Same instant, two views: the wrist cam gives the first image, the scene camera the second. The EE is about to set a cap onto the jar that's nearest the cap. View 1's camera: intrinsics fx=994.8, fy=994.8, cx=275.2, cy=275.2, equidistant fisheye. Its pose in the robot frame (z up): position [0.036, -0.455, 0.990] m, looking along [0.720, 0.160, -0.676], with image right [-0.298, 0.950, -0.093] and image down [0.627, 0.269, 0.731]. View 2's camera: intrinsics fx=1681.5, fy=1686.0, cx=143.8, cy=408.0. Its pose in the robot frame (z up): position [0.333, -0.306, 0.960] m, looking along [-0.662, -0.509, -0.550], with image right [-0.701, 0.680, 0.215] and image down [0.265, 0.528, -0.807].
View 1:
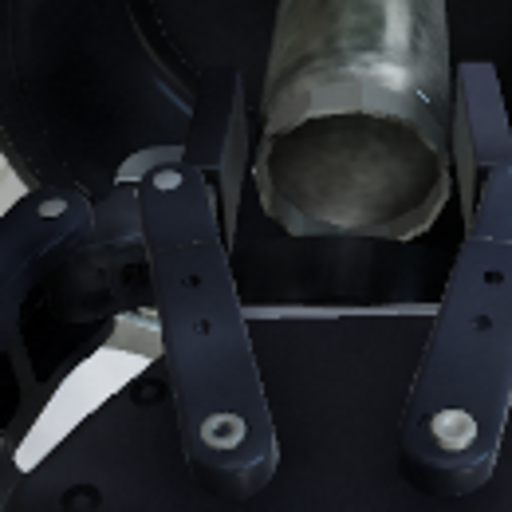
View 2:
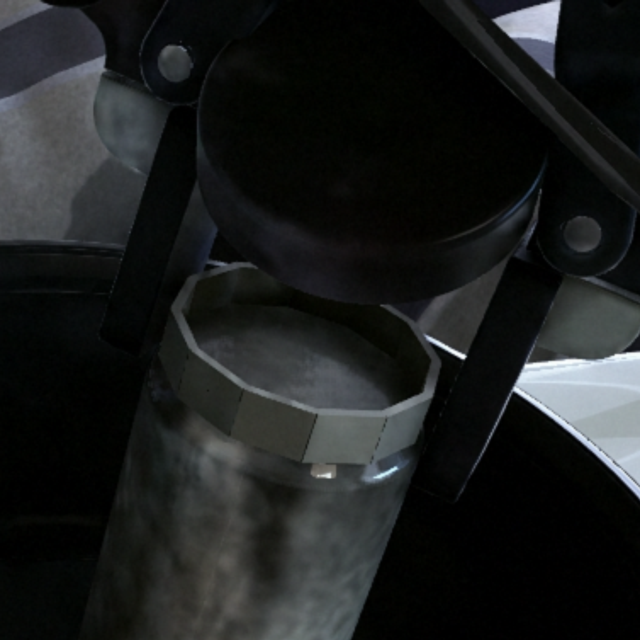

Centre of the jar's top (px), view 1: (352, 184)
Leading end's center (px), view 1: (348, 274)
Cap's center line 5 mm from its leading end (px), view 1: (346, 301)
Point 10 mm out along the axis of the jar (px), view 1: (350, 219)
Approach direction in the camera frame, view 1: [0.09, -0.73, 0.68]
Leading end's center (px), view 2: (366, 167)
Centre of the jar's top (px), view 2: (307, 335)
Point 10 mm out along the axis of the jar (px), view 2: (327, 273)
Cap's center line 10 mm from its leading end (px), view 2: (375, 115)
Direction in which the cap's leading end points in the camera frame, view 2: [0.00, 0.53, 0.85]
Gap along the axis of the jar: 26 mm
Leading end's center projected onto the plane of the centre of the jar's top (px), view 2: (313, 331)
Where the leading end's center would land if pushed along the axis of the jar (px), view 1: (353, 177)
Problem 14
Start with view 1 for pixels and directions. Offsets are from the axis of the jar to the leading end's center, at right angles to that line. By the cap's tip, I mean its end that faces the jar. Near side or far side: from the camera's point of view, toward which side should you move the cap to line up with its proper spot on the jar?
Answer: Far side
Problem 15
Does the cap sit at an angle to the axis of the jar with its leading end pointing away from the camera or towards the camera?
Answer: Towards
